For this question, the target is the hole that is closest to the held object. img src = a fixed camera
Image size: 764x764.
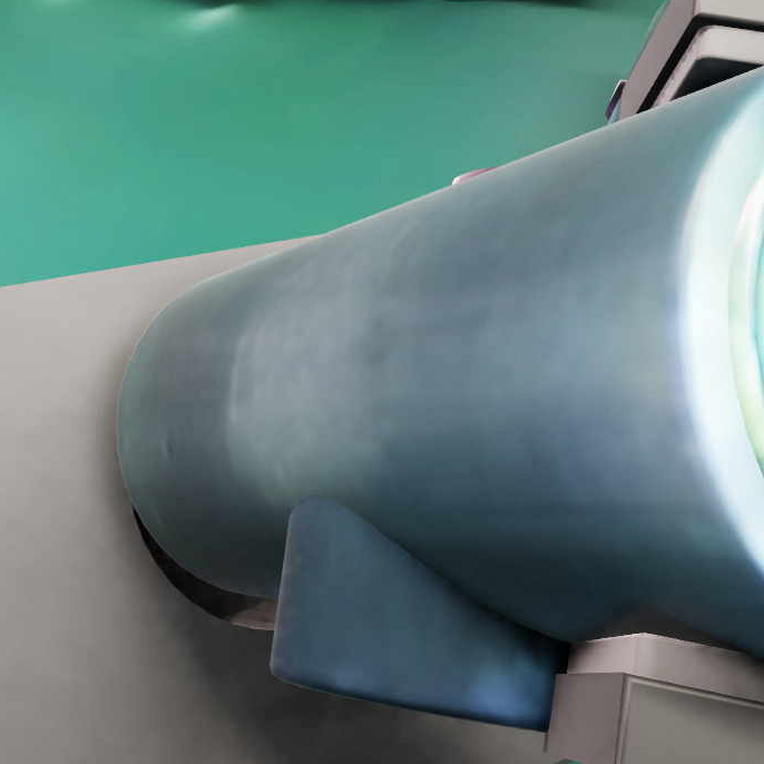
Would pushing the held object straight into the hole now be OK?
Not yet. Move the held object 5.6 mm down in the image and 5.6 mm away from the camera. Then push it straight in.
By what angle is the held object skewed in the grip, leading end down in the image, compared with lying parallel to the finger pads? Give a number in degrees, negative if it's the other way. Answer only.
-1
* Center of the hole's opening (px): [275, 465]
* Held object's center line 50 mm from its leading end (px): [460, 407]
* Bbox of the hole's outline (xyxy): [127, 309, 410, 629]
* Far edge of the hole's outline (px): [409, 450]
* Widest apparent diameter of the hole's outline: 320 px
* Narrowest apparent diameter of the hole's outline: 281 px
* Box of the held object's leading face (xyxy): [113, 271, 400, 593]
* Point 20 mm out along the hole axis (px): [339, 460]
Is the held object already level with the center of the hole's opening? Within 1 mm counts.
No
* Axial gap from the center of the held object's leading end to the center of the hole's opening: 8.6 mm
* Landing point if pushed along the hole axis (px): [239, 432]
